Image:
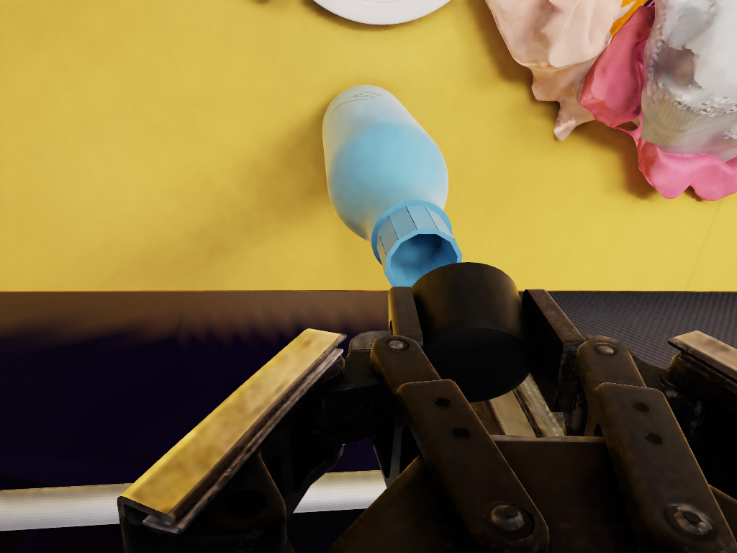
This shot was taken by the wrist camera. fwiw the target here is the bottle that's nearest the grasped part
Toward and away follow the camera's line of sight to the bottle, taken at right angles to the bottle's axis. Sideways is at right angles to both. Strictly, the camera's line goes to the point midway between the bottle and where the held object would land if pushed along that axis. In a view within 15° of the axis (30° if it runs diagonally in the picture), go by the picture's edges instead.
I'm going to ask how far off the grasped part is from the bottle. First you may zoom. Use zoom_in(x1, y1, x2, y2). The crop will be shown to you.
zoom_in(350, 180, 590, 420)
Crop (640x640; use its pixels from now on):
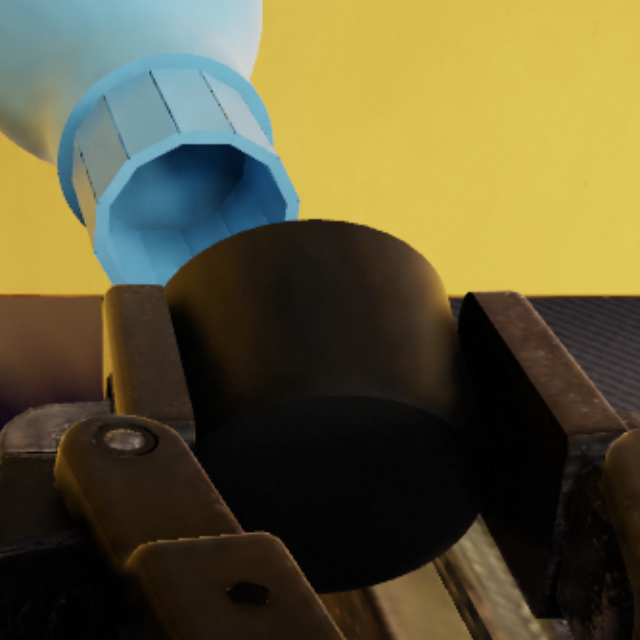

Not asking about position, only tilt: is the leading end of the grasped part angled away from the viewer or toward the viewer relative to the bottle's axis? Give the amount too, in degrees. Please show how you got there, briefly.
If it were straight, the grasped part would be seen about 36° from end-on
It's seen about 46° from end-on
Its back end leans 46 - 36 = 10° away from the viewer, so its leading end points toward the viewer
Answer: 10° toward

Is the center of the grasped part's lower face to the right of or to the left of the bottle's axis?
Right

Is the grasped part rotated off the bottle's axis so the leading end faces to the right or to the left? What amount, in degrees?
12° right

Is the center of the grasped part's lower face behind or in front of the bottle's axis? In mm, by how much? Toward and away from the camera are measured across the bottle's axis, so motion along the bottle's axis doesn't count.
2.9 mm in front

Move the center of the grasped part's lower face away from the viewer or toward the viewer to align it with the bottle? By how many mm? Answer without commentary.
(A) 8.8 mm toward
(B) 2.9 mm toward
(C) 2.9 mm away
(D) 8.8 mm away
C
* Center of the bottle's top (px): (197, 227)
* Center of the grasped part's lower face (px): (296, 330)
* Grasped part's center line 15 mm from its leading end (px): (312, 422)
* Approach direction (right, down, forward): [-0.12, -0.48, 0.87]
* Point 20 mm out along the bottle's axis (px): (227, 293)
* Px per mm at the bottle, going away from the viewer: 5.7
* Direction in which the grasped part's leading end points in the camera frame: [0.01, -0.68, 0.73]
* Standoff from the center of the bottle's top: 38.9 mm
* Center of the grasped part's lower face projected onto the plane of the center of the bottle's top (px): (226, 194)
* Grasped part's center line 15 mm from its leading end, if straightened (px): (331, 398)
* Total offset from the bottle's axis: 6.7 mm
